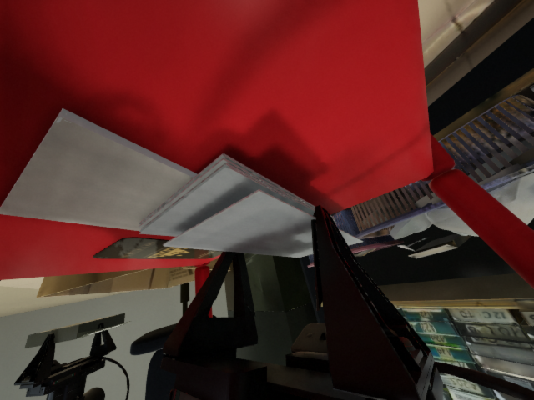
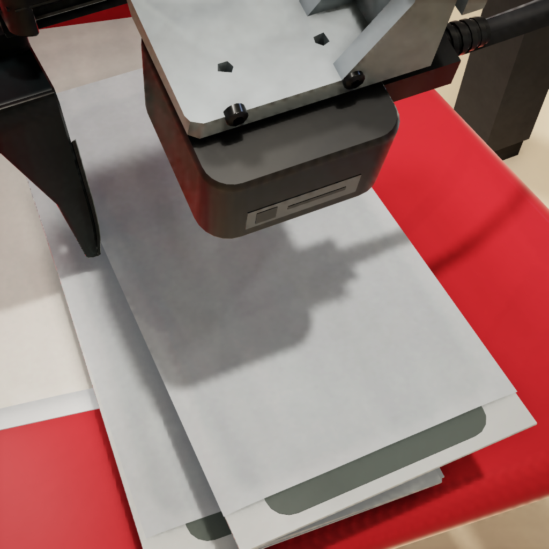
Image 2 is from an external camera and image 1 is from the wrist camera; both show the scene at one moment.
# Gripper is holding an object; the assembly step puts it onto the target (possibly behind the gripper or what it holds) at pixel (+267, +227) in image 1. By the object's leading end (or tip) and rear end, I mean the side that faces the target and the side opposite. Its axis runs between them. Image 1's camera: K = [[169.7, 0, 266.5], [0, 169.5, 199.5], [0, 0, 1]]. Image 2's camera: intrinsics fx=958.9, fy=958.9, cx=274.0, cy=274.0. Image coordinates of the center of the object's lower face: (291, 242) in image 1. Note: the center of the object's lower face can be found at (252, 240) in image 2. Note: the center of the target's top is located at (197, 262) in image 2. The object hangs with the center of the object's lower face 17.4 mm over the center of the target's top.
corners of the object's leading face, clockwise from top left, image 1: (162, 244), (259, 189), (363, 241), (299, 256)
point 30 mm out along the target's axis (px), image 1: (275, 261)
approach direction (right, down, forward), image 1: [-0.21, -0.87, 0.44]
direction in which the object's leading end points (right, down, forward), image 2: [0.01, 0.62, 0.78]
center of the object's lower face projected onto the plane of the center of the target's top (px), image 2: (250, 273)
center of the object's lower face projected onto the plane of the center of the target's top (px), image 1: (285, 223)
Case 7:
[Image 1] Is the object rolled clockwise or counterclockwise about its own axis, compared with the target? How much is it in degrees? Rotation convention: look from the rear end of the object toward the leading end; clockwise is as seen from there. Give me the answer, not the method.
counterclockwise, 3°
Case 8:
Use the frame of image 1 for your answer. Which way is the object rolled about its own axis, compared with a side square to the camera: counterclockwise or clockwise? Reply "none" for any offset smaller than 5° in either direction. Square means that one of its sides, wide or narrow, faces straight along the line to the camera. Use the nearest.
counterclockwise
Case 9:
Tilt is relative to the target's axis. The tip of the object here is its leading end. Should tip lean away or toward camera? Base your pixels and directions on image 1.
toward
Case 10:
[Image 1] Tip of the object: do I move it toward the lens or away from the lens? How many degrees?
Toward the lens, 2°
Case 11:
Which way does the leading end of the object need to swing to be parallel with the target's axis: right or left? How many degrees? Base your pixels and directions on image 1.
left, 5°
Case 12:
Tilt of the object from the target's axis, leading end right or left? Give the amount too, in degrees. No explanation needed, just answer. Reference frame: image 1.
right, 5°
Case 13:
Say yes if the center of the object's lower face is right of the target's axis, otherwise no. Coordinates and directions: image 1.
yes
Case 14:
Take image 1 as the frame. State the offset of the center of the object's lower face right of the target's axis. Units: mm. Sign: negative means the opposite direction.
17
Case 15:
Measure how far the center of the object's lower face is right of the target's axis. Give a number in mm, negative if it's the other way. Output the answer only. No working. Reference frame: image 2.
17
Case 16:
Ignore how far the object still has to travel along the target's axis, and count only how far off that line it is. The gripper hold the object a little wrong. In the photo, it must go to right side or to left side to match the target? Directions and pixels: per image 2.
Left side
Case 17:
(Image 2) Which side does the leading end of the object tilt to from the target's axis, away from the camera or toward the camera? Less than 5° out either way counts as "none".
none
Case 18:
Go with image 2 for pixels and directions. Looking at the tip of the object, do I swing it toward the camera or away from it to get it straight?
Away
